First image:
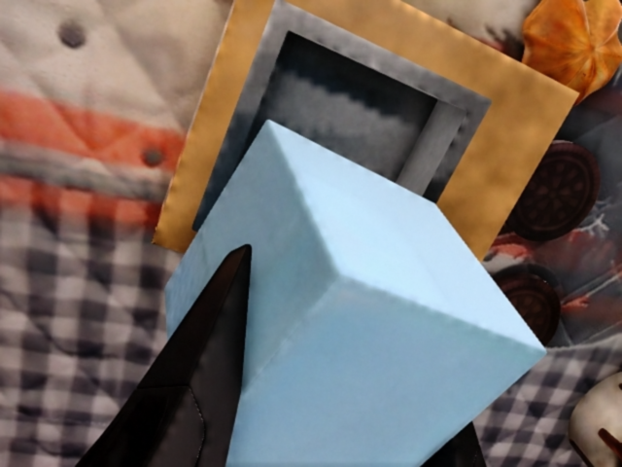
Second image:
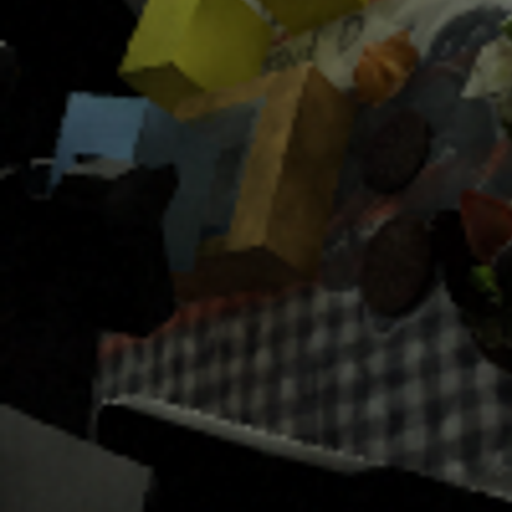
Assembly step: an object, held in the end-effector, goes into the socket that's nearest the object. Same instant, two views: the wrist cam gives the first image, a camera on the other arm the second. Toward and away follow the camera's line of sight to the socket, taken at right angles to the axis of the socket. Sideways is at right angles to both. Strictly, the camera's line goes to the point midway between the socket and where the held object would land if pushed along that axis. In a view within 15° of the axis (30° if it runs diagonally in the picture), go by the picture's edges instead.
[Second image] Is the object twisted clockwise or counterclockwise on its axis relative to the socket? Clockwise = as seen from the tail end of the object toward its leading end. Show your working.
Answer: Across its leading end, its midline runs from (152, 268) to (179, 143)
Matched to the socket, that would run from (158, 268) to (174, 143)
So it's rolled about 8° clockwise
Answer: Clockwise

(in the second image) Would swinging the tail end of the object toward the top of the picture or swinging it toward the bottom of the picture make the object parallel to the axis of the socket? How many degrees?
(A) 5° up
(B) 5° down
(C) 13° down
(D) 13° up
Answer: A

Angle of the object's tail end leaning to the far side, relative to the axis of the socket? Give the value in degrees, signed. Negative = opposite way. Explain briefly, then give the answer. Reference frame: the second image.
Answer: If it were straight, the object would be seen about 59° from end-on
It's seen about 45° from end-on
Its tail end leans 59 - 45 = 14° to the near side, so its leading end points to the far side
Answer: -14
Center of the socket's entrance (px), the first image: (341, 165)
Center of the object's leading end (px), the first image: (301, 244)
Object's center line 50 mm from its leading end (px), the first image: (352, 377)
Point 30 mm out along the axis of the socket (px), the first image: (365, 195)
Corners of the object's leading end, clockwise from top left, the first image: (267, 116), (434, 202), (325, 333), (162, 287)
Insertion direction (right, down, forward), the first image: [-0.16, -0.39, 0.91]
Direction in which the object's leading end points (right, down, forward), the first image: [-0.25, -0.59, 0.77]
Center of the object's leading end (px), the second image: (165, 204)
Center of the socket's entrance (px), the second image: (203, 173)
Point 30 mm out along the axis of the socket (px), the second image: (165, 142)
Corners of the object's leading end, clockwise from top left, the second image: (141, 140), (220, 146), (193, 274), (114, 262)
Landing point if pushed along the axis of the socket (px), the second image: (185, 219)
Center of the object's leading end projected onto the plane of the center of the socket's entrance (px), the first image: (295, 225)
